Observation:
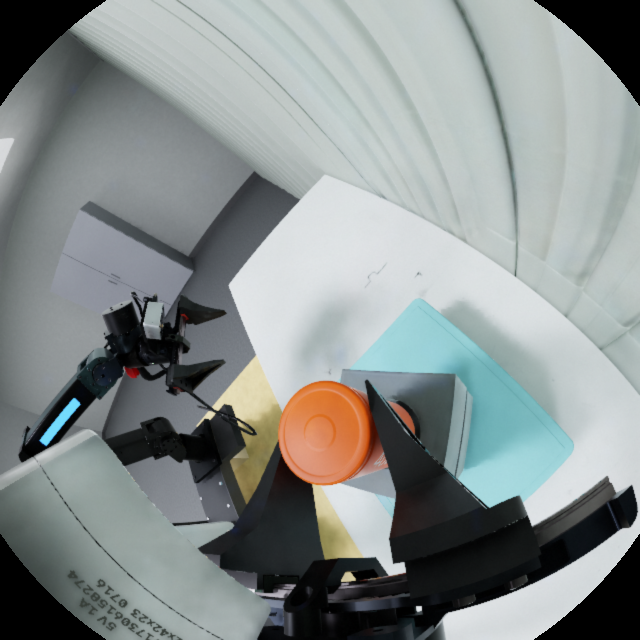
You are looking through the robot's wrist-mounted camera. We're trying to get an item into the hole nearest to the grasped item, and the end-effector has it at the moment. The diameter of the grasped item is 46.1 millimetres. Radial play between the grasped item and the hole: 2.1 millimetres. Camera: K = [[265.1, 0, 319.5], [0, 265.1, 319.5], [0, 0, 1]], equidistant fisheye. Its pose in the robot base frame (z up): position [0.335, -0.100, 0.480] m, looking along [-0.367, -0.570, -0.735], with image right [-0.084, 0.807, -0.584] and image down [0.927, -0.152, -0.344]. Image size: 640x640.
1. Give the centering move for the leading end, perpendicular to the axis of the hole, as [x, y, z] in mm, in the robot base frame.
[0.0, -0.2, 0.0]
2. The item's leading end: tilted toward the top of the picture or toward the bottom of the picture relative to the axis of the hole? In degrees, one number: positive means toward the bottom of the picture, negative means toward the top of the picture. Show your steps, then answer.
Leading end at [382, 434]
50 mm back along its center line: [350, 434]
If it were straight, that would be at [344, 436]
The difference has a component of 1.9 px toward the top of the picture
At about 1.88 px/mm, that's 1.9 / 1.88 = 1.0 mm
Its back end leans asin(1.0 / 50) = 1° that way, so its leading end points toward the bottom of the picture
=> 1
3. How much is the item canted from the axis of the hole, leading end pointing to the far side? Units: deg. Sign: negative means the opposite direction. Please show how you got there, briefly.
If it were straight, the item would be seen about 23° from end-on
It's seen about 19° from end-on
Its back end leans 23 - 19 = 4° to the near side, so its leading end points to the far side
=> 4
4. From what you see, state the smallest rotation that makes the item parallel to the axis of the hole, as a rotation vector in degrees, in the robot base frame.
[4, 2, 0]
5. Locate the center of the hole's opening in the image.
[385, 434]
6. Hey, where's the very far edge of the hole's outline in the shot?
[353, 435]
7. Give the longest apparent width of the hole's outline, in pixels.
70 px
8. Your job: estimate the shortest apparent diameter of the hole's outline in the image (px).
66 px
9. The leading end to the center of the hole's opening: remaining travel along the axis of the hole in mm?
6.5 mm
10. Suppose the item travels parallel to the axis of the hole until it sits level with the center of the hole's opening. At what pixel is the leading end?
[385, 434]
